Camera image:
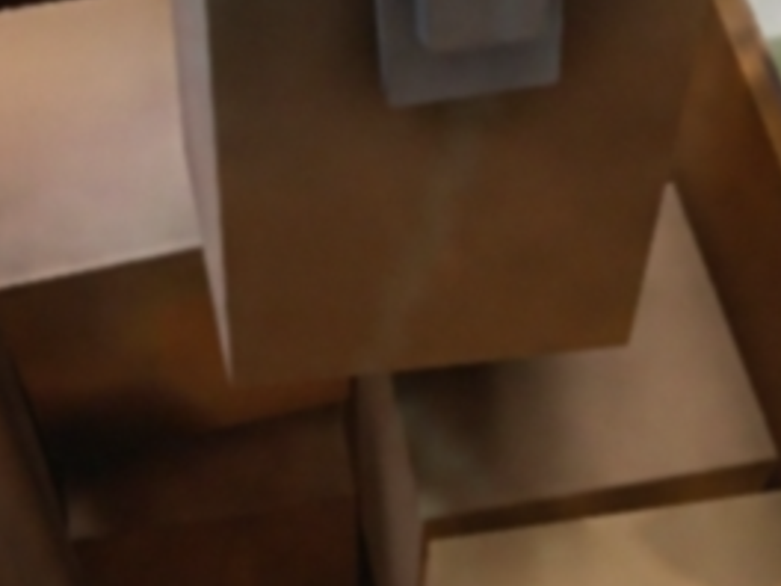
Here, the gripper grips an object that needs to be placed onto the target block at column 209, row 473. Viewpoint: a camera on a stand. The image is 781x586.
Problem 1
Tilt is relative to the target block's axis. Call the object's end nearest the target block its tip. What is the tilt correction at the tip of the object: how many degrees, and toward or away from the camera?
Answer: 15° away from the camera

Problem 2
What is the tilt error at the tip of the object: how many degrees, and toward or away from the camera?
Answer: 15° toward the camera

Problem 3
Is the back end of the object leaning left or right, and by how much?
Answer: Right, 5°

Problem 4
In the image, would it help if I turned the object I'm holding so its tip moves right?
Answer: Yes

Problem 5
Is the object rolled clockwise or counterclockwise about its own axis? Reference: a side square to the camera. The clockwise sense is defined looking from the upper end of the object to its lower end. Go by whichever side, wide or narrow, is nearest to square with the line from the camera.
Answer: counterclockwise

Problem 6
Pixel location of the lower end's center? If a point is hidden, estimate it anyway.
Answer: x=392, y=243

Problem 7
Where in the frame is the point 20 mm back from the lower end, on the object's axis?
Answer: x=401, y=125

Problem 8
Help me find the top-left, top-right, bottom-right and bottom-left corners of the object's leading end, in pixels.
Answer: x=182, y=147, x=518, y=128, x=632, y=352, x=230, y=390

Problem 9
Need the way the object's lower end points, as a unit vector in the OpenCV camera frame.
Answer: [-0.08, 0.69, 0.72]

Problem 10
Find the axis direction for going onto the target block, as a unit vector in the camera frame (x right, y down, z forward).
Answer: [-0.03, 0.48, 0.88]

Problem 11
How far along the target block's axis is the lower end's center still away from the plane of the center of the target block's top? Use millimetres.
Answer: 65.1 mm

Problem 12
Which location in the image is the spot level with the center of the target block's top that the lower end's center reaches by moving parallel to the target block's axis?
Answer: x=388, y=457

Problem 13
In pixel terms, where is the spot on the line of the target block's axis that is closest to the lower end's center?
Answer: x=162, y=261
